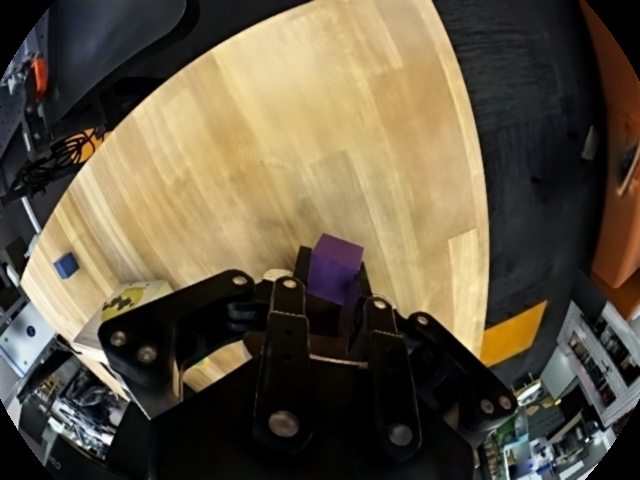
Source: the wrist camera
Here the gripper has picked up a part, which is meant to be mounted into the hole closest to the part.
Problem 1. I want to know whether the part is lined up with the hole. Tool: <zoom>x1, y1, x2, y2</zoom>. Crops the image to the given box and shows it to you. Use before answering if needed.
<zoom>240, 230, 370, 360</zoom>
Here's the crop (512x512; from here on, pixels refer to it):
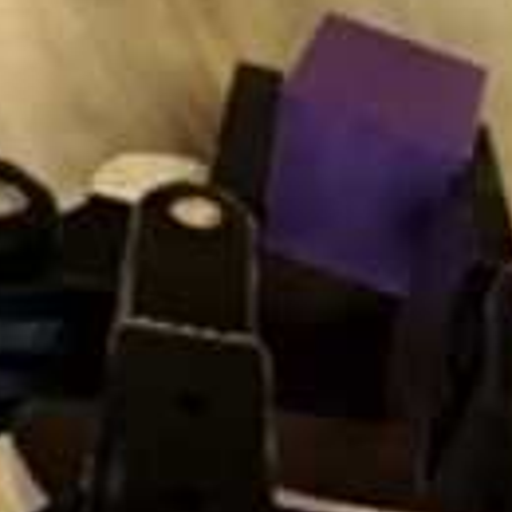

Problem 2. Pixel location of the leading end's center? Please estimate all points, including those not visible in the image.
[343, 218]

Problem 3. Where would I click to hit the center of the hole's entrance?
[313, 343]

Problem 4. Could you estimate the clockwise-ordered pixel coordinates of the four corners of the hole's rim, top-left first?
[230, 270], [402, 290], [407, 423], [209, 402]

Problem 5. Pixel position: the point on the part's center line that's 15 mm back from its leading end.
[371, 139]

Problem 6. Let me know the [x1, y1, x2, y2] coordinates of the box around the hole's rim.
[209, 270, 407, 423]

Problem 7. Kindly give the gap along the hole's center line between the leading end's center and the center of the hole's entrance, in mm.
14.0

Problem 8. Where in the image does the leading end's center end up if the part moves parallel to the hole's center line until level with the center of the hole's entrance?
[330, 285]

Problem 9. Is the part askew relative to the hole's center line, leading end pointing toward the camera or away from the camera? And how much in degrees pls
0 deg

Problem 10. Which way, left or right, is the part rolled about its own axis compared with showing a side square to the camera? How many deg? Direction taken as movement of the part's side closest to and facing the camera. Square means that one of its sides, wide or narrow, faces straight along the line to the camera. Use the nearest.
1 deg left

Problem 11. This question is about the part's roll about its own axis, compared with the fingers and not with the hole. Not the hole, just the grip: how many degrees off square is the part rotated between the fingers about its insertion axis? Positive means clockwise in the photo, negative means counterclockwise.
12°

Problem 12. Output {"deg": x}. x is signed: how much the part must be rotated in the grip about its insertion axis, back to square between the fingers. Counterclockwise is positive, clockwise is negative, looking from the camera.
{"deg": 12}

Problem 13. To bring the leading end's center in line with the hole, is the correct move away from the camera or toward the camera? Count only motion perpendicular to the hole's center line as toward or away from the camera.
Toward

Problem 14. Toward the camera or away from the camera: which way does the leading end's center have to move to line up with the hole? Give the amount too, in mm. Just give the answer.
13.2 mm toward

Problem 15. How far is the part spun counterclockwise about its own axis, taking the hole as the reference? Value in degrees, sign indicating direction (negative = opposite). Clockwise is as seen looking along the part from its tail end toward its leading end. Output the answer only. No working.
-13

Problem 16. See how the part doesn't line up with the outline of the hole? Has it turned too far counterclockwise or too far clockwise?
clockwise

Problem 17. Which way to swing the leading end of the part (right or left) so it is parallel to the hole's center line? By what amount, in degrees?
7 deg right

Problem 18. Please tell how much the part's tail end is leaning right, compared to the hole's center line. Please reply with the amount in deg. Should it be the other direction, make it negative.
7
